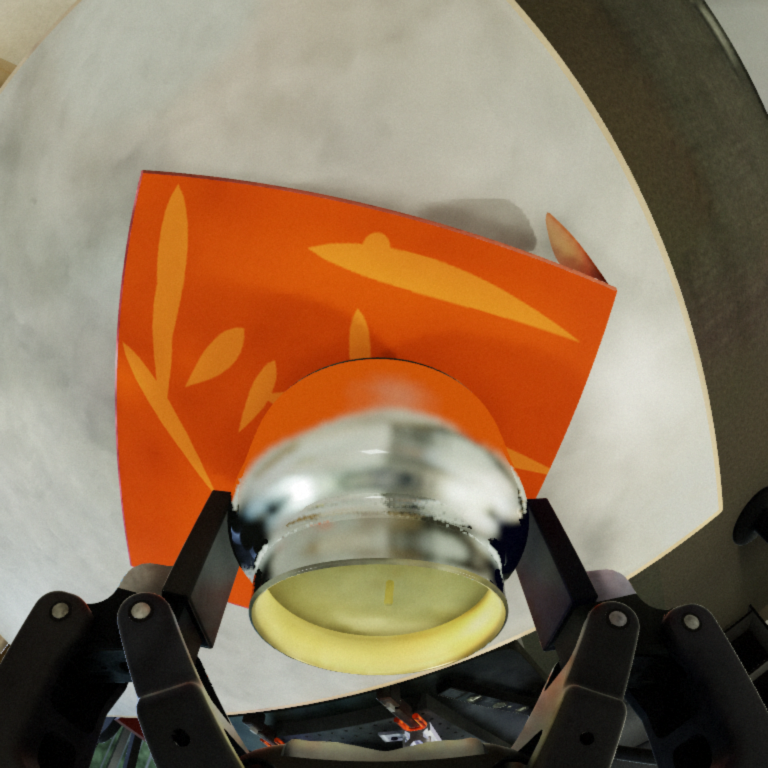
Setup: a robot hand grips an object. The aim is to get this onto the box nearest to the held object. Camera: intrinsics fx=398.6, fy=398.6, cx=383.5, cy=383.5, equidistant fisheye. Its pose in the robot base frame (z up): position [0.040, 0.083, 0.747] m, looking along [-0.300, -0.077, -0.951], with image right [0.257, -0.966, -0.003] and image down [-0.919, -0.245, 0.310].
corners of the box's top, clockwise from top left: [375, 203], [620, 289], [450, 647], [281, 619]
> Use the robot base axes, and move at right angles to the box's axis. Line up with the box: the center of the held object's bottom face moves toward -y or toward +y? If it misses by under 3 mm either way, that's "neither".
-y
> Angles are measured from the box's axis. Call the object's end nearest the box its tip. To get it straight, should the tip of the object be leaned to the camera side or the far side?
Lean it 10.3° to the far side.
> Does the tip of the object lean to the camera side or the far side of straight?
It leans to the camera side, by 10.3°.
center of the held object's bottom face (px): [378, 465]
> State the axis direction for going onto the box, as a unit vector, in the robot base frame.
[0.00, 0.00, -1.00]
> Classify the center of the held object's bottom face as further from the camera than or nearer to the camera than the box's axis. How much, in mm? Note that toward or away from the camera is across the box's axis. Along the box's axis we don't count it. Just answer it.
nearer, 32 mm
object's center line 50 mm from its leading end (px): [378, 596]
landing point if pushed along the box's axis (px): [379, 432]
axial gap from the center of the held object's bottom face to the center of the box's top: 26 mm
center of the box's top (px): [427, 495]
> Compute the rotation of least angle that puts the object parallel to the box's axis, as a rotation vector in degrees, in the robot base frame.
[-3, 10, 0]
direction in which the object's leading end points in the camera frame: [-0.01, -0.47, 0.88]
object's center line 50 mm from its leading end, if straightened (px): [374, 573]
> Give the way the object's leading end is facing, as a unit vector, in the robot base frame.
[0.17, 0.06, -0.98]
